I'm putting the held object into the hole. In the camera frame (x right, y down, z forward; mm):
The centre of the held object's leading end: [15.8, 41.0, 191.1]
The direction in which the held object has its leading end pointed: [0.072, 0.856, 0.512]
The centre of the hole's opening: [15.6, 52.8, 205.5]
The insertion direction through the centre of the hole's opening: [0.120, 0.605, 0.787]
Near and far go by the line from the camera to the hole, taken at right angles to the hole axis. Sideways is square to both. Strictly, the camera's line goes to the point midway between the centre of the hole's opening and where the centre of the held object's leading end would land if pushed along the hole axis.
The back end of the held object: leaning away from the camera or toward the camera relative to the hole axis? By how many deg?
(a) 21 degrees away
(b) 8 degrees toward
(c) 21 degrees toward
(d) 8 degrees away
a
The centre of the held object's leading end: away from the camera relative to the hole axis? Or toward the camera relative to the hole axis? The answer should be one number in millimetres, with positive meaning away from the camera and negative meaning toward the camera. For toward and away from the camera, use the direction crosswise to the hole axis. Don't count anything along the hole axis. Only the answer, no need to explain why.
0.4
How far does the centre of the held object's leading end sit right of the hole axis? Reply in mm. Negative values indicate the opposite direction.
2.4
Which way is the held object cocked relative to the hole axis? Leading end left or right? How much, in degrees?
Left, 4 degrees
